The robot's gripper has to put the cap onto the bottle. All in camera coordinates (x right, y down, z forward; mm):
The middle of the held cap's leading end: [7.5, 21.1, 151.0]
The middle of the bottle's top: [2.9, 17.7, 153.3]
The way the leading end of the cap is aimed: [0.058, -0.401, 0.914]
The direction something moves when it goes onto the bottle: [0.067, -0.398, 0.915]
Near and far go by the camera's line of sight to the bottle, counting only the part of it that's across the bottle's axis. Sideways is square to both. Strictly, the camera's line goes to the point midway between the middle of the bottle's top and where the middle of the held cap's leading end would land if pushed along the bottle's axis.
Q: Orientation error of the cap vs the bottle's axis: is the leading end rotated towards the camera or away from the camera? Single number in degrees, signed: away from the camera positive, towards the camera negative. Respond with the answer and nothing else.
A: 0
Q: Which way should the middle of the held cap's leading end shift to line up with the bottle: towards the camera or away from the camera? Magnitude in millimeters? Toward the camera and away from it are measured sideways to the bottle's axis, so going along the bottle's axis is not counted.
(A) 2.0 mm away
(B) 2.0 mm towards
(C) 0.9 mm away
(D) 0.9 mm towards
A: B
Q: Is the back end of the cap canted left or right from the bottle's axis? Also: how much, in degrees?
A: 1° right
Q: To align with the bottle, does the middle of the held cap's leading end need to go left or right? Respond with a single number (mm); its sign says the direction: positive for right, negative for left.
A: -5.0
